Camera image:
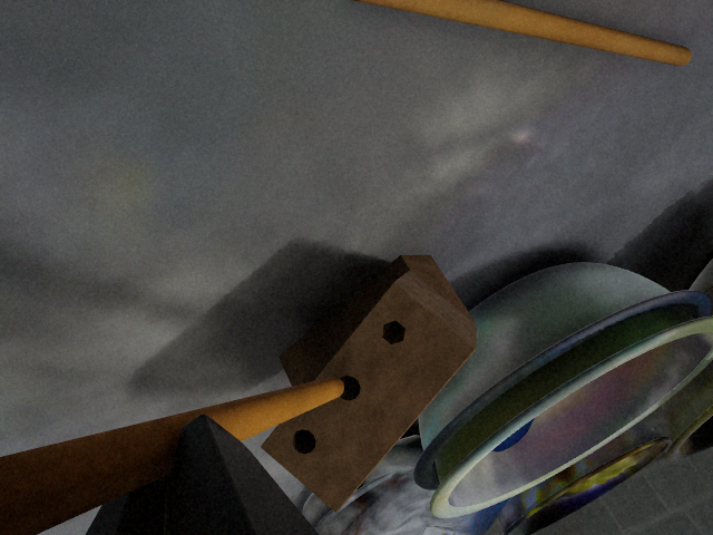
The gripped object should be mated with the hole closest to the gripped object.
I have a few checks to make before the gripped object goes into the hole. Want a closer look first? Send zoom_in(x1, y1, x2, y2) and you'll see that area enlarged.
zoom_in(290, 310, 410, 430)
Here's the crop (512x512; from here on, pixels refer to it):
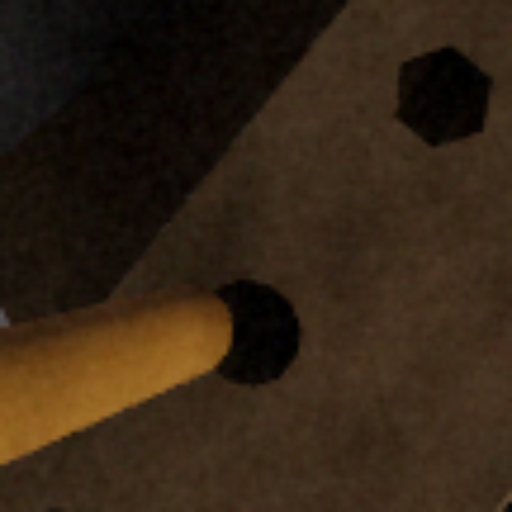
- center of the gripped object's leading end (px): (193, 328)
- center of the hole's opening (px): (248, 333)
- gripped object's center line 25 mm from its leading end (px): (120, 353)
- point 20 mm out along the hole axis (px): (192, 404)
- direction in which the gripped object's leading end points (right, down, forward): [0.16, 0.11, 0.98]
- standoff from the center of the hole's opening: 3.2 mm
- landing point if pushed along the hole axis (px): (202, 317)
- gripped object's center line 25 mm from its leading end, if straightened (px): (114, 419)
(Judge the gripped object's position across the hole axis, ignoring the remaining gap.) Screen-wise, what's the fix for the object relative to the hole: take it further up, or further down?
Take it further down on the screen.
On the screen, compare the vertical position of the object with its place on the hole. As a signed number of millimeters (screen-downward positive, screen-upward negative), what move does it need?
+1.0 mm
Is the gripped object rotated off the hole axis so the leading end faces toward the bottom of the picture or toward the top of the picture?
down
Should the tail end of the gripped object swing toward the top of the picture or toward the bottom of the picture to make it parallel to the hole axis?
down
